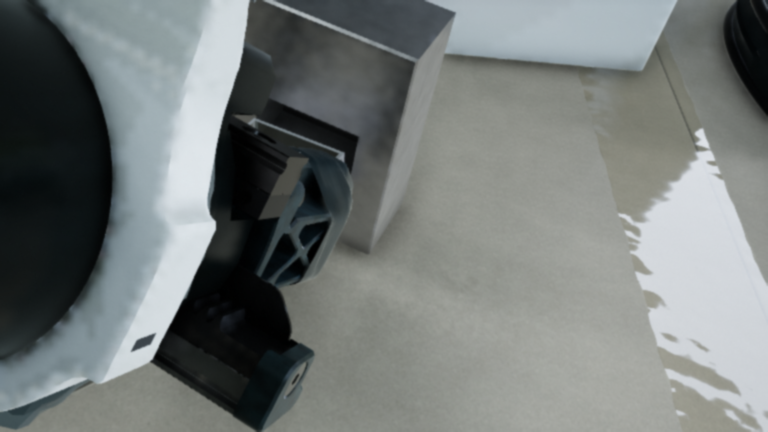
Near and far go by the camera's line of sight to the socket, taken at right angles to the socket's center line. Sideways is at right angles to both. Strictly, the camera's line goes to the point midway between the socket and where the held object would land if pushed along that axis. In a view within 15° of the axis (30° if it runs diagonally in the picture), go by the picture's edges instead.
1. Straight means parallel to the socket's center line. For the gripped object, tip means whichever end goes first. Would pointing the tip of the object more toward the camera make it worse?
Yes
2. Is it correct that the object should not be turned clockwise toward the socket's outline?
No
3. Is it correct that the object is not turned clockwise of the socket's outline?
Yes
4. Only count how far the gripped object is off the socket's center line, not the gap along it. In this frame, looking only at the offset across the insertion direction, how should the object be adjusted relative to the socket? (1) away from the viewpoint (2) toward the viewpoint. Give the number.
2
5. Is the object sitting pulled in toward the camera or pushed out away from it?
Pushed out away from the camera, 4 mm.
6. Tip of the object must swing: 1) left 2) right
1
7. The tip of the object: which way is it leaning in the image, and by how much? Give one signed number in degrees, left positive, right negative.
-3.7°
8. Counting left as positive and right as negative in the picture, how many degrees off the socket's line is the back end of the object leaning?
3.7°
